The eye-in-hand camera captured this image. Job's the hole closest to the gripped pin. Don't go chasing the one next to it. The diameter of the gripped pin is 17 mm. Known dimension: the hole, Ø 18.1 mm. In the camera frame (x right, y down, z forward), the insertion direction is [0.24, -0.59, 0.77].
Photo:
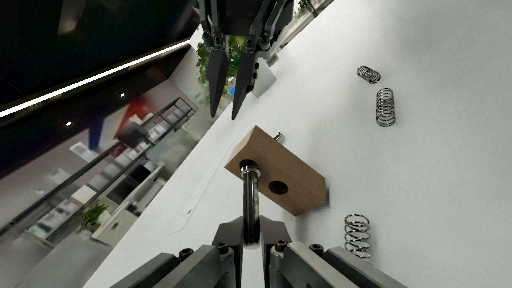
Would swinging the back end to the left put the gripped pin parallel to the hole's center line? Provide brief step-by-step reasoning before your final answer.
Leading end at (250, 170)
50 mm back along its center line: (251, 233)
If it were straight, that would be at (229, 225)
The difference has a component of 24.3 px to the right
At about 1.53 px/mm, that's 24.3 / 1.53 = 15.9 mm
Its back end leans asin(15.9 / 50) = 19° that way, so its leading end points to the left
So: Yes
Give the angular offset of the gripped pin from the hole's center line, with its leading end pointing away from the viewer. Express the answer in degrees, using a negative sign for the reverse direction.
-7
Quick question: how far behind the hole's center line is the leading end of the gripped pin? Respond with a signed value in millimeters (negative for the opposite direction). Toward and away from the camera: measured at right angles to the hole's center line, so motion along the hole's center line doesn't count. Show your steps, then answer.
Leading end at (250, 170), hole at (249, 167)
Gap along the axis ≈ 4.3 mm
Pushed straight in, it lands at (251, 167)
Its miss has a component of 0.9 px toward the viewer
Scale that way ≈ 0.82 px/mm
Offset = 0.9 / 0.82 = 1.1 mm
So: -1.1
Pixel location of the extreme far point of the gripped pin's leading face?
(247, 176)
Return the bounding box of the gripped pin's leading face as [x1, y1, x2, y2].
[240, 164, 260, 176]
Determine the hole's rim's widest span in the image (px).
21 px
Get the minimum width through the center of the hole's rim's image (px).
15 px
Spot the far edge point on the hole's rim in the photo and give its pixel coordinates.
(246, 173)
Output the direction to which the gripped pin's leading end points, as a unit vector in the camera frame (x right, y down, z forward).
[-0.03, -0.75, 0.66]
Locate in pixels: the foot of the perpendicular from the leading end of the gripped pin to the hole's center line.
(247, 170)
